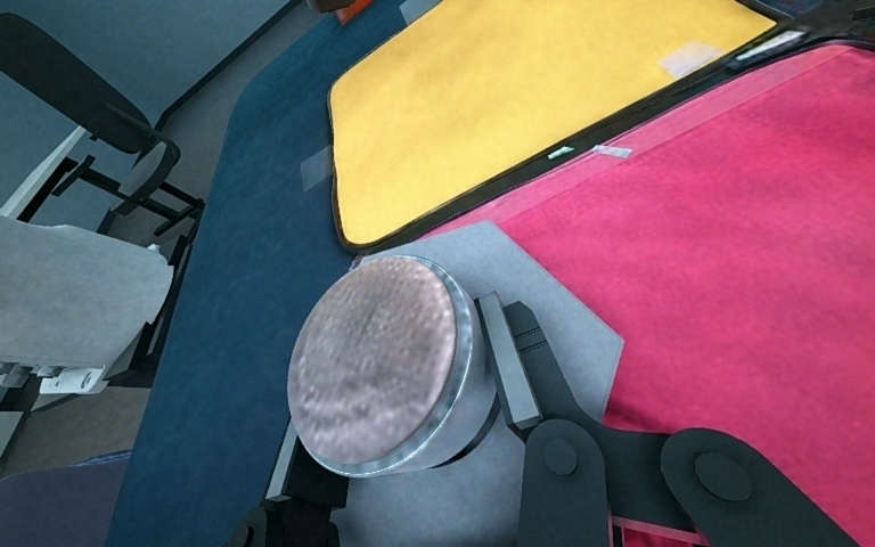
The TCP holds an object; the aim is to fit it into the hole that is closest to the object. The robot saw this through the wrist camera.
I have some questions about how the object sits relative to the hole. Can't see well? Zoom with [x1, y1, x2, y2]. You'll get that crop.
[300, 170, 670, 540]
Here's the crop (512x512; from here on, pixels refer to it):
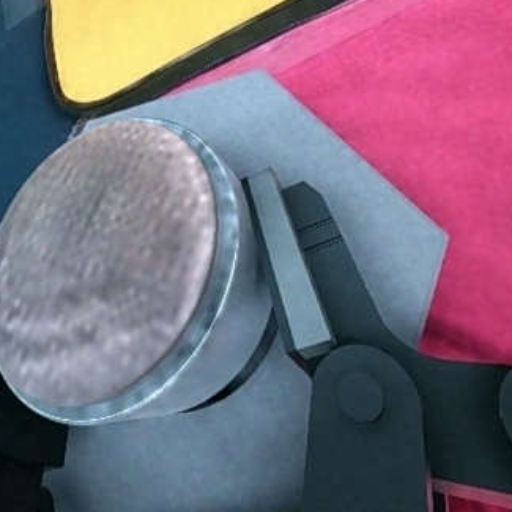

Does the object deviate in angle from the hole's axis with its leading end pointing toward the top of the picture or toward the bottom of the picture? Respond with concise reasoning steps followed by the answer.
Leading end at (159, 269)
20 mm back along its center line: (111, 248)
If it were straight, that would be at (111, 256)
The difference has a component of 7.5 px toward the top of the picture
At about 5.15 px/mm, that's 7.5 / 5.15 = 1.5 mm
Its tail end leans asin(1.5 / 20) = 4° that way, so its leading end points toward the bottom of the picture
=> down

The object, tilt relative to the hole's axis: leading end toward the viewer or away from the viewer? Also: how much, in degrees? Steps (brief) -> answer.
If it were straight, the object would be seen about 30° from end-on
It's seen about 33° from end-on
Its tail end leans 33 - 30 = 3° away from the viewer, so its leading end points toward the viewer
=> 3° toward

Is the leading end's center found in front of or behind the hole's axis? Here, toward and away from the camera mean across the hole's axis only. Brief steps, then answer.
Leading end at (159, 269), hole at (169, 271)
Gap along the axis ≈ 9.8 mm
Pushed straight in, it lands at (177, 274)
Its miss has a component of 8.7 px toward the viewer
Scale that way ≈ 3.29 px/mm
Offset = 8.7 / 3.29 = 2.6 mm
=> in front

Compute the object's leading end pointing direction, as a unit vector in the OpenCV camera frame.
[0.43, 0.47, 0.77]

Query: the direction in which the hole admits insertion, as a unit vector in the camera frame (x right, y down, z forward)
[0.42, 0.40, 0.81]
